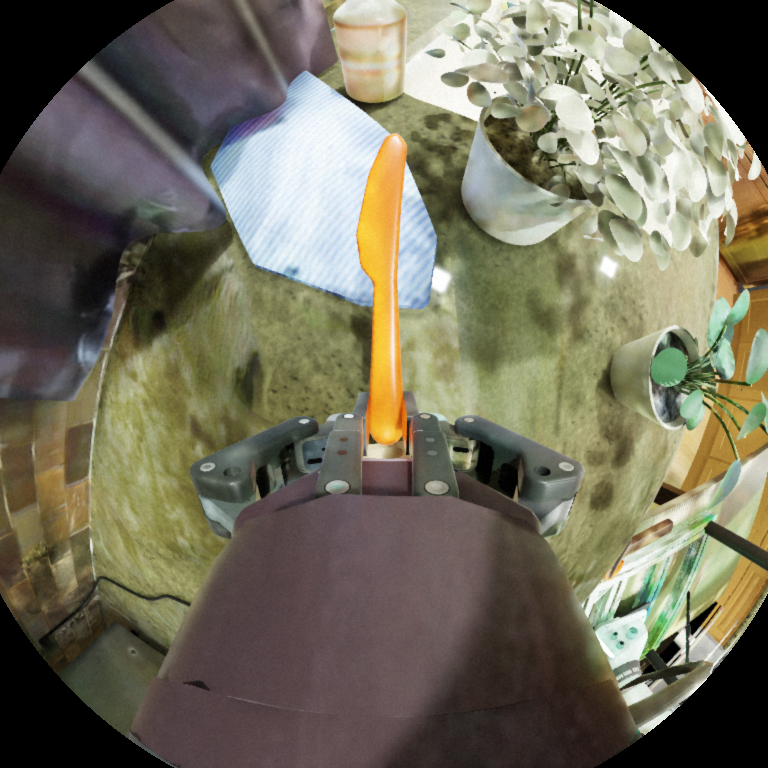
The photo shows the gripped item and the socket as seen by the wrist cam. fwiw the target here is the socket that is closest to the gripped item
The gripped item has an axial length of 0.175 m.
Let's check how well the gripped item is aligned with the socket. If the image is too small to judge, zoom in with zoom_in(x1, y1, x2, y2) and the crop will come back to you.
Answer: zoom_in(290, 290, 490, 490)
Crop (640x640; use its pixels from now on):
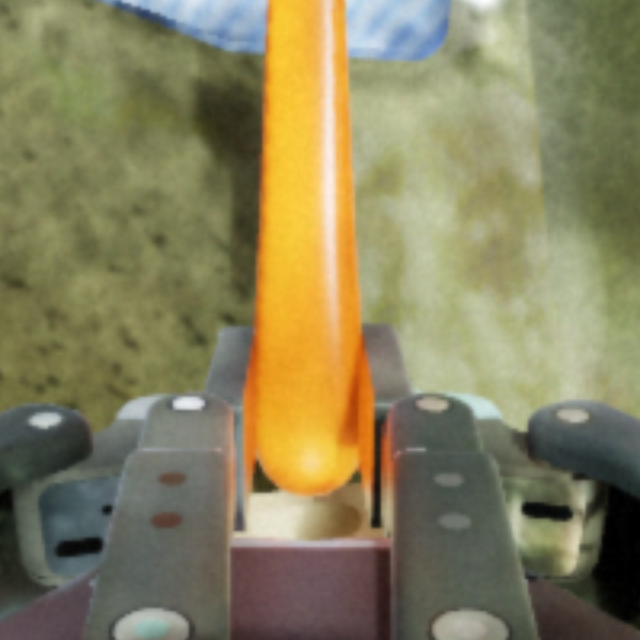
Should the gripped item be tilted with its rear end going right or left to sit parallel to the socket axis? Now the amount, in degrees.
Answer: left, 5.0°
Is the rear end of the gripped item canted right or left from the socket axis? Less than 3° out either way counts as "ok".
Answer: right
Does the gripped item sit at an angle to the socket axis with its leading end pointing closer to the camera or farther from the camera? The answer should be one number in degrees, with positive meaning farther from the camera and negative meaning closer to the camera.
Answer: 2.2
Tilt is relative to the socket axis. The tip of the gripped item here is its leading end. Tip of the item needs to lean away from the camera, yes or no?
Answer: No
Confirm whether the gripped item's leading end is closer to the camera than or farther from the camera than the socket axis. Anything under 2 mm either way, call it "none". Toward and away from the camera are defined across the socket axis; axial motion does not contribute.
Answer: farther
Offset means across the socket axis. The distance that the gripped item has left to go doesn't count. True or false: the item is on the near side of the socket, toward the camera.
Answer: False
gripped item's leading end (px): (310, 492)
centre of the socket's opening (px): (303, 524)
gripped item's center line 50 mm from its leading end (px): (301, 246)
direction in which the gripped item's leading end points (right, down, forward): [0.03, 0.92, 0.40]
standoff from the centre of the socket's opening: 2 mm
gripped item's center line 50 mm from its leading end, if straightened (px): (275, 245)
